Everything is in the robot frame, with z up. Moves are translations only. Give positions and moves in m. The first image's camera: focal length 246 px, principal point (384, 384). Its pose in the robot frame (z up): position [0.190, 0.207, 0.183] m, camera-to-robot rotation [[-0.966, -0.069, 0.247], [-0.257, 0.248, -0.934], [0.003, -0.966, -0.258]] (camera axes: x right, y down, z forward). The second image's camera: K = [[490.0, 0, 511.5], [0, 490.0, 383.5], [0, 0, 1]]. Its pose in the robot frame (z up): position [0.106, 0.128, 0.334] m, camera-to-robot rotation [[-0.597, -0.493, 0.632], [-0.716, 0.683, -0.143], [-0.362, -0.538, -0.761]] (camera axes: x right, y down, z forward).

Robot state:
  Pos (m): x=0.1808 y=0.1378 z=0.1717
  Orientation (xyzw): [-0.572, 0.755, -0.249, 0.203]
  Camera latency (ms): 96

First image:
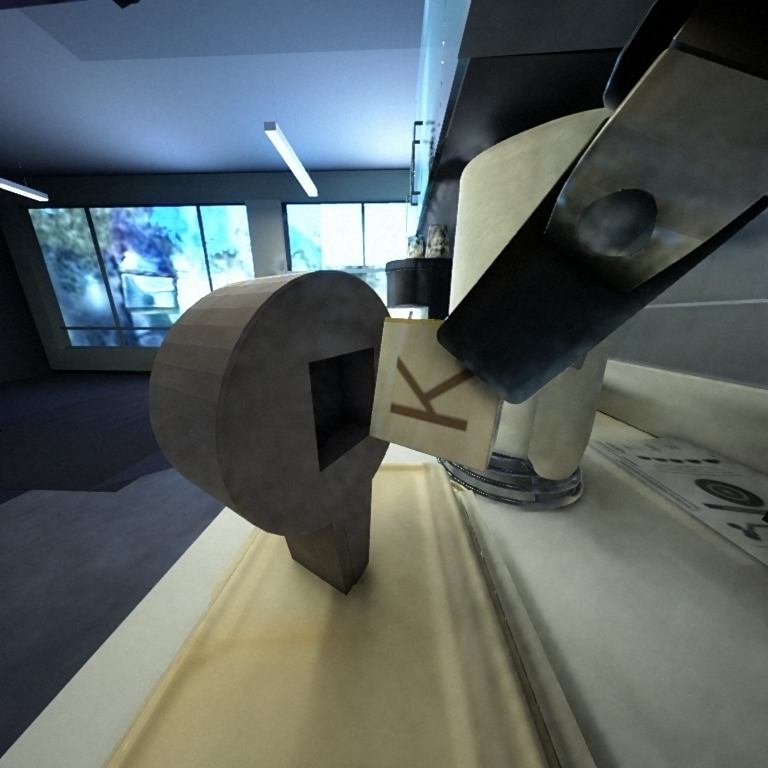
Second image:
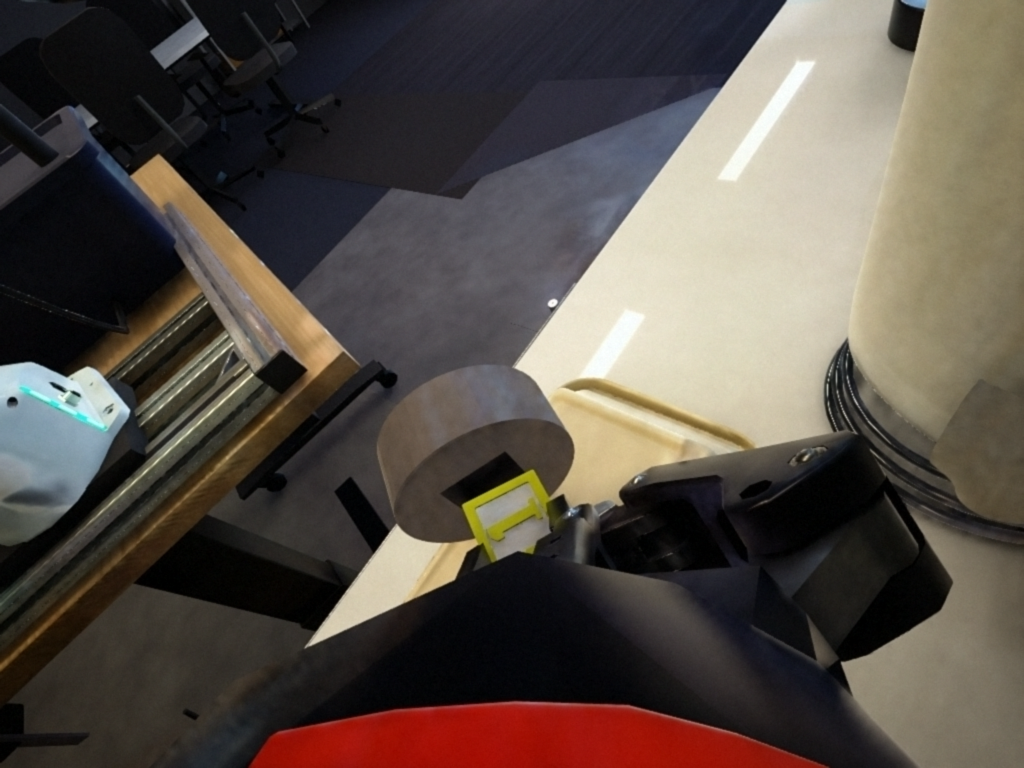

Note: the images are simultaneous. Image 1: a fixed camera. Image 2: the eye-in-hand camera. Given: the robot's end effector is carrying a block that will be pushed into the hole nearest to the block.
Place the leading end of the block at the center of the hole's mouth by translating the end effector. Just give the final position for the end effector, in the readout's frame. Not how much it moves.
x=0.1976 y=0.1383 z=0.1619
